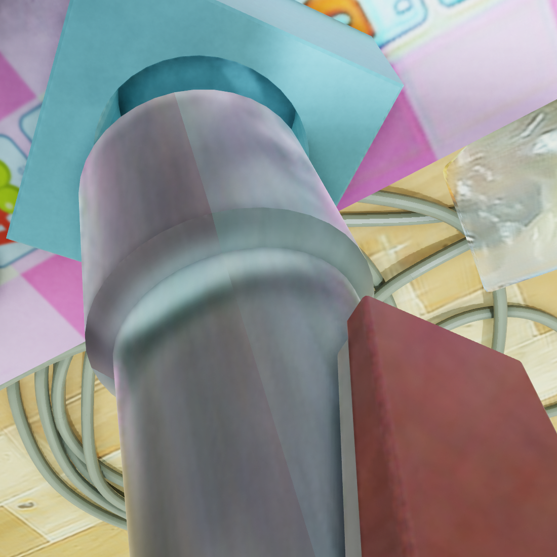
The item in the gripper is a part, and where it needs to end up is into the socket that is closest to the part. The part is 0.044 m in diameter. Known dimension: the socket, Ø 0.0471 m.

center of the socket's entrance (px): (203, 162)
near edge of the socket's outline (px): (213, 56)
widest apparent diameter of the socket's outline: 216 px
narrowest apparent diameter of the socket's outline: 195 px
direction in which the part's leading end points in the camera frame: [-0.26, -0.61, 0.74]
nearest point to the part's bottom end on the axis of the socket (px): (198, 207)
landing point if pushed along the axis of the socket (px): (202, 152)
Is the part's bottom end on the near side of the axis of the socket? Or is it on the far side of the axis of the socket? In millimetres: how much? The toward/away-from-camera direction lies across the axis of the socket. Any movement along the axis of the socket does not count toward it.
near side, 2 mm
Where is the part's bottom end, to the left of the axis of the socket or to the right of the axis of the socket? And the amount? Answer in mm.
0 mm
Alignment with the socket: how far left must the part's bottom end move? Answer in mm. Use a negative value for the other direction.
0
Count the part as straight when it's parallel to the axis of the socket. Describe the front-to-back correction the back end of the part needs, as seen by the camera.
Leaning toward the camera
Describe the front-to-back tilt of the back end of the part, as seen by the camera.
Leaning away from the camera
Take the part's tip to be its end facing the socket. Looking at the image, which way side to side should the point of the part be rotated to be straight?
Right
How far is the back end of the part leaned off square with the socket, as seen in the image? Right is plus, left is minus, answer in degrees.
12°
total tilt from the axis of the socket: 13 degrees
